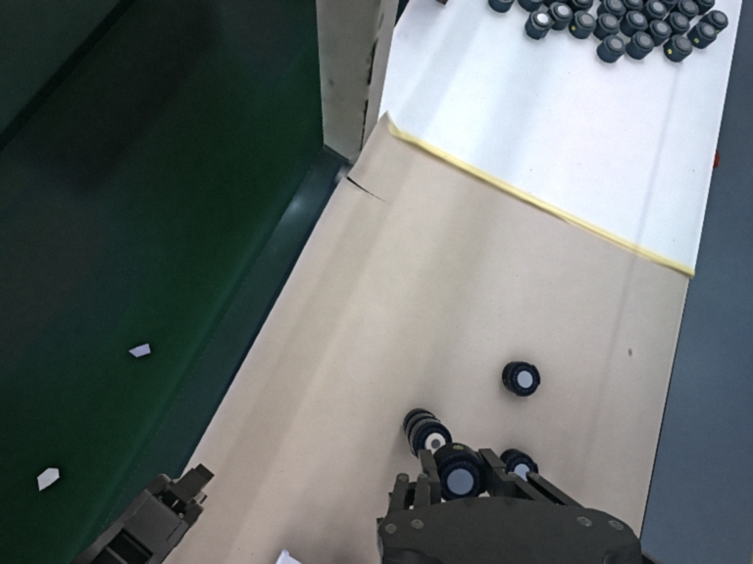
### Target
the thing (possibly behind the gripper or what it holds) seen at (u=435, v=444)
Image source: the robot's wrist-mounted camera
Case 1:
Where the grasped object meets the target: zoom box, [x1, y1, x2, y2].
[390, 420, 490, 520]
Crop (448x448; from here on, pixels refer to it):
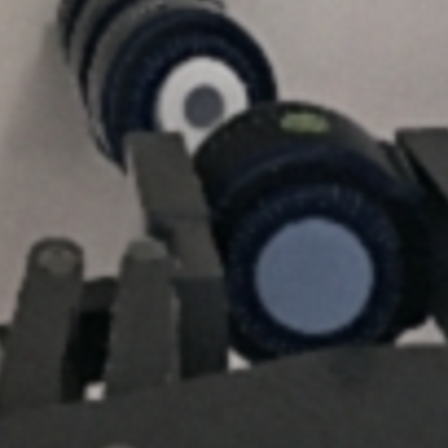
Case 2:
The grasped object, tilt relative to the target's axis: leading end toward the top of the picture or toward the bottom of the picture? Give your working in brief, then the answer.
Leading end at (295, 209)
10 mm back along its center line: (316, 264)
If it were straight, that would be at (326, 244)
The difference has a component of 19.9 px toward the bottom of the picture
At about 9.14 px/mm, that's 19.9 / 9.14 = 2.2 mm
Its tail end leans asin(2.2 / 10) = 13° that way, so its leading end points toward the top of the picture
=> Up
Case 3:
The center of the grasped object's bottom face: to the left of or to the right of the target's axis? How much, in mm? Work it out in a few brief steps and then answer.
Leading end at (295, 209), target at (204, 109)
Gap along the axis ≈ 36.8 mm
Pushed straight on, it lands at (205, 110)
Its miss has a component of 0.6 px to the right
Scale that way ≈ 6.2 px/mm
Offset = 0.6 / 6.2 = 0.1 mm
=> Right, 0.1 mm
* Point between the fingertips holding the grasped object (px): (298, 213)
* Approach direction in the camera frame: [-0.12, 0.19, 0.97]
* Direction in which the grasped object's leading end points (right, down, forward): [0.01, -0.03, 1.00]
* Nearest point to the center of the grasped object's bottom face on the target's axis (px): (294, 208)
